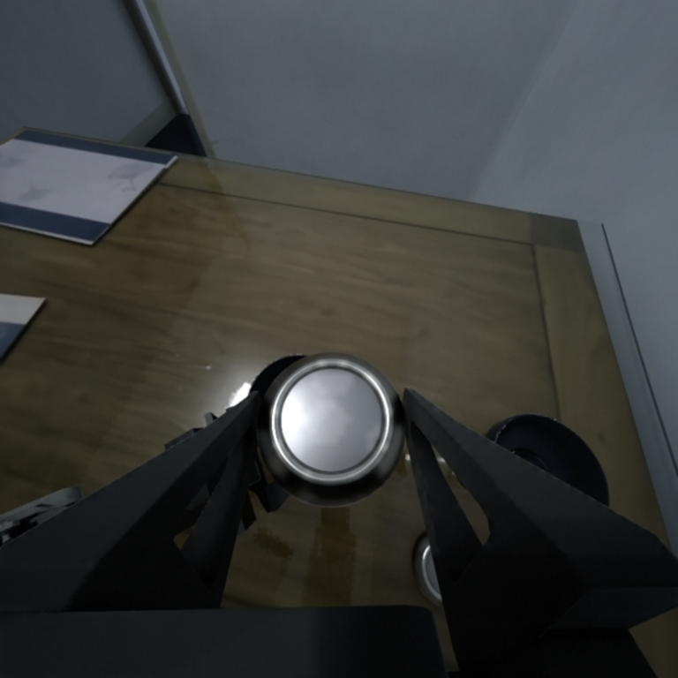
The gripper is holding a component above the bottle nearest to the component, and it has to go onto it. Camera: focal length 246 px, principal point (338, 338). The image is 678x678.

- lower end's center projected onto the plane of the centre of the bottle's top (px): (332, 428)
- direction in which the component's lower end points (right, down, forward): [-0.02, 0.51, 0.86]
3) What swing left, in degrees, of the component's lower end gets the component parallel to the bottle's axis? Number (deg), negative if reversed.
-0.4
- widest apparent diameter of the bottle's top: 106 px
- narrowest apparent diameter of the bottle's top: 98 px
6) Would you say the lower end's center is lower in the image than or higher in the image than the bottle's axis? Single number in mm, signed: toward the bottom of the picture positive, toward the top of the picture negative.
15.7
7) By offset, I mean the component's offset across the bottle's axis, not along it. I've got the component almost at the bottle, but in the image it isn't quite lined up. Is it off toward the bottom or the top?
bottom
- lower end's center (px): (331, 421)
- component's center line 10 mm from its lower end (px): (331, 415)
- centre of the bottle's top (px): (296, 400)
